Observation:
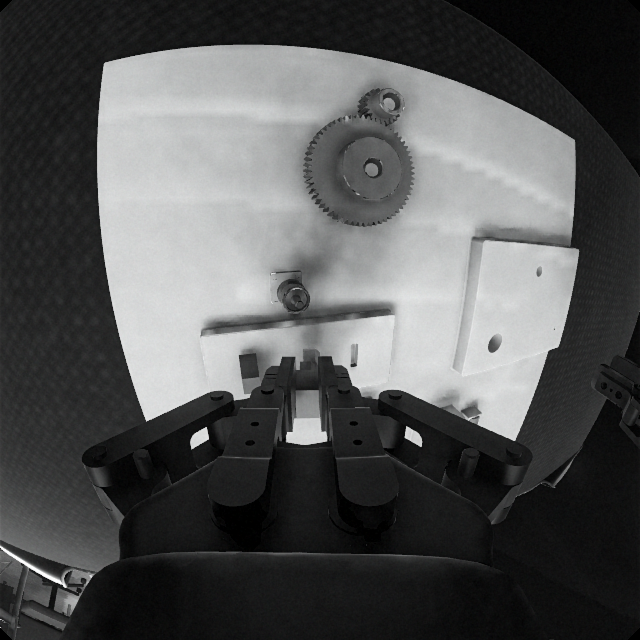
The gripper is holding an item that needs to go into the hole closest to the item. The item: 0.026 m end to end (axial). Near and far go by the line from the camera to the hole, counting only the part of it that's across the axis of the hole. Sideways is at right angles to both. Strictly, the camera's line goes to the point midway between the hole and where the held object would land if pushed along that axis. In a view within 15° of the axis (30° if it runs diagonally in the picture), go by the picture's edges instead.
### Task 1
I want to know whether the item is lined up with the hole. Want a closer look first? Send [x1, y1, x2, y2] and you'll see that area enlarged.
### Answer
[270, 340, 370, 440]
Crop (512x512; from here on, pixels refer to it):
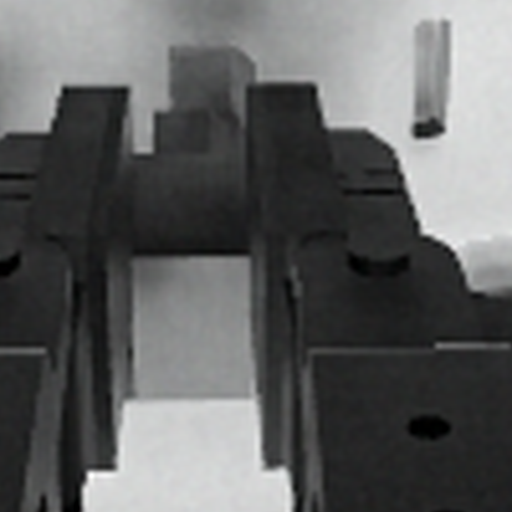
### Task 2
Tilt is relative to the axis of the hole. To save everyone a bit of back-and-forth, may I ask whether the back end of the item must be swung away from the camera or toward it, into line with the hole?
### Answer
Toward
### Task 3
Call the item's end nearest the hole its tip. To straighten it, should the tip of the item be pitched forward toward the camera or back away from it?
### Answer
The tip should be pitched back away from the camera.
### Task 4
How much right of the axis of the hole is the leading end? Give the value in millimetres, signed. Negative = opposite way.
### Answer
-5.0
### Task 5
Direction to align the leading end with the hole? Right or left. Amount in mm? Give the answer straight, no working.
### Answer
5.0 mm right
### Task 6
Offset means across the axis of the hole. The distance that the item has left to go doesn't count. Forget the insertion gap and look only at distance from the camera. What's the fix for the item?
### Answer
Move it toward the camera.
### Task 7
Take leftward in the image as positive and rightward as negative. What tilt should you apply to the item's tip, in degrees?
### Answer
16°
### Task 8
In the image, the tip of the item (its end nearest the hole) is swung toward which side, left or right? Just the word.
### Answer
right
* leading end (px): (193, 167)
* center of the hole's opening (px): (214, 113)
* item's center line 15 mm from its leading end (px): (192, 258)
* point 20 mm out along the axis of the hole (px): (262, 202)
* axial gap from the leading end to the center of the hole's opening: 6.2 mm
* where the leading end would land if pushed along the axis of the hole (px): (180, 140)
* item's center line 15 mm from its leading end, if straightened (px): (227, 238)
